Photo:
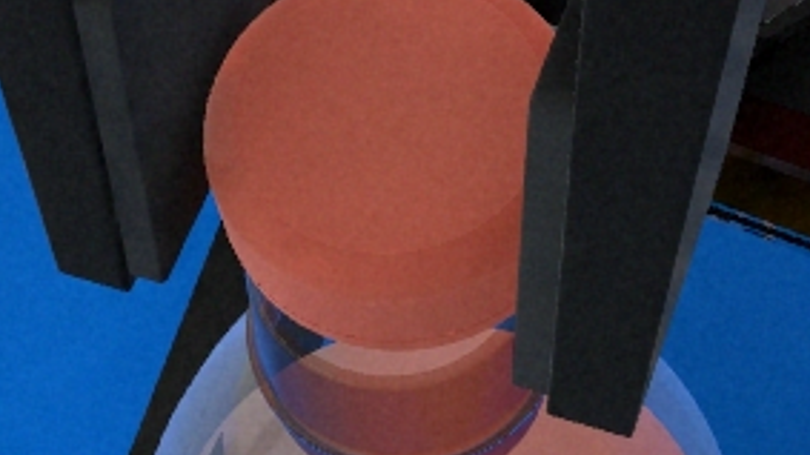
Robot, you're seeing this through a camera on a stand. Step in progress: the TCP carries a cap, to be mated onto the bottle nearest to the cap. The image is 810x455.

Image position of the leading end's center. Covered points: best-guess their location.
[400, 192]

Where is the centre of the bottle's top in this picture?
[391, 256]

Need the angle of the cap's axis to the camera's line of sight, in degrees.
25.5

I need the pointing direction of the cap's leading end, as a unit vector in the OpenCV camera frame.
[0.24, 0.41, 0.88]

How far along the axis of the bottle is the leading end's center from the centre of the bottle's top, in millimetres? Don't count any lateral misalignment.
5 mm

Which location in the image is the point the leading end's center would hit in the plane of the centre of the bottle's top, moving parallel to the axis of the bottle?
[404, 219]

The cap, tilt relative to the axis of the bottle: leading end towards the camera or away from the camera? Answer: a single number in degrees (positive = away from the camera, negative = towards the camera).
3.8

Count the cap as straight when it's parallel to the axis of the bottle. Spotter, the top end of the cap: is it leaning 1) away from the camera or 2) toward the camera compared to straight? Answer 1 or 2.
2

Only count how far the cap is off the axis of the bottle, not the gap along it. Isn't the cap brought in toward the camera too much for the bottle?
No
